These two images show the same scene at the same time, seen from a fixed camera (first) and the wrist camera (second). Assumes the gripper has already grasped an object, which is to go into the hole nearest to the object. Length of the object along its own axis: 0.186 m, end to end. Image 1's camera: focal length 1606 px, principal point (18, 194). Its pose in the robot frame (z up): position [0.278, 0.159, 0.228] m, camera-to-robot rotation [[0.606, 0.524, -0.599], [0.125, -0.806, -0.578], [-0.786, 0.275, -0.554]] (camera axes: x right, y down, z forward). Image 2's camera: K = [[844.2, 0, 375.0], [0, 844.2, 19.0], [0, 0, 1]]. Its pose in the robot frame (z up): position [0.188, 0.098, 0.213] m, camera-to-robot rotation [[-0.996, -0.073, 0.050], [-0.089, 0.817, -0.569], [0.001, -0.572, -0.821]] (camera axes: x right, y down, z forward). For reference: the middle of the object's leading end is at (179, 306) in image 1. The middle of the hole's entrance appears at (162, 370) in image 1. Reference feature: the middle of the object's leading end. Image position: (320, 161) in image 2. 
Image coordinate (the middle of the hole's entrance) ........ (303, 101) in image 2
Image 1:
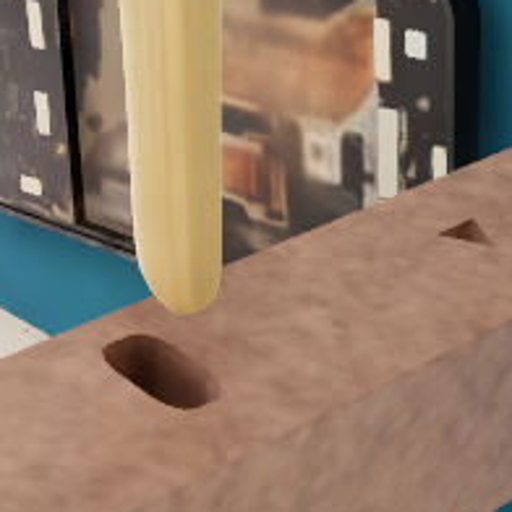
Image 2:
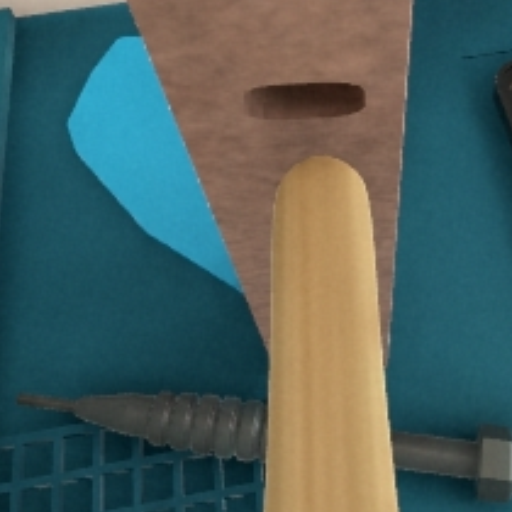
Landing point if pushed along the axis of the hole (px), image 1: (174, 353)
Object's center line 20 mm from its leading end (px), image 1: (173, 136)
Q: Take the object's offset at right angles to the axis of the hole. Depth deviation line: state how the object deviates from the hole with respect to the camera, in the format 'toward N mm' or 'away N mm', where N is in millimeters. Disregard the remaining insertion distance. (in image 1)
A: away 3.2 mm
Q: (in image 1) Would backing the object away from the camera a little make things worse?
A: Yes
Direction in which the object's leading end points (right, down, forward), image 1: [0.08, 0.83, 0.55]
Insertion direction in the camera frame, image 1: [-0.03, 0.88, 0.48]
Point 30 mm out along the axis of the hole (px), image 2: (308, 398)
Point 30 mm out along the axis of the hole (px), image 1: (187, 101)
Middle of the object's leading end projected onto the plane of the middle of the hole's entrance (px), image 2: (319, 114)
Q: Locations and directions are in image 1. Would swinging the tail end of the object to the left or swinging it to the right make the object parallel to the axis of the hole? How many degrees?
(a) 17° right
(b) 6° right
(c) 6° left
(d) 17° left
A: b
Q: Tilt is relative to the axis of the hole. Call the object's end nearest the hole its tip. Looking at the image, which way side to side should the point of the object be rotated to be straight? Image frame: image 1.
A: Left
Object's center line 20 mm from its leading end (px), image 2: (325, 345)
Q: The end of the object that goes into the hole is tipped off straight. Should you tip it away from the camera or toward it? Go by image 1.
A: toward
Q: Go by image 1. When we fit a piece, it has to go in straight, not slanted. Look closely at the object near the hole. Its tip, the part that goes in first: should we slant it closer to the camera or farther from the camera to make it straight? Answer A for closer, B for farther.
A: A
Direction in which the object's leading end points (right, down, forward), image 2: [-0.07, -0.73, 0.68]
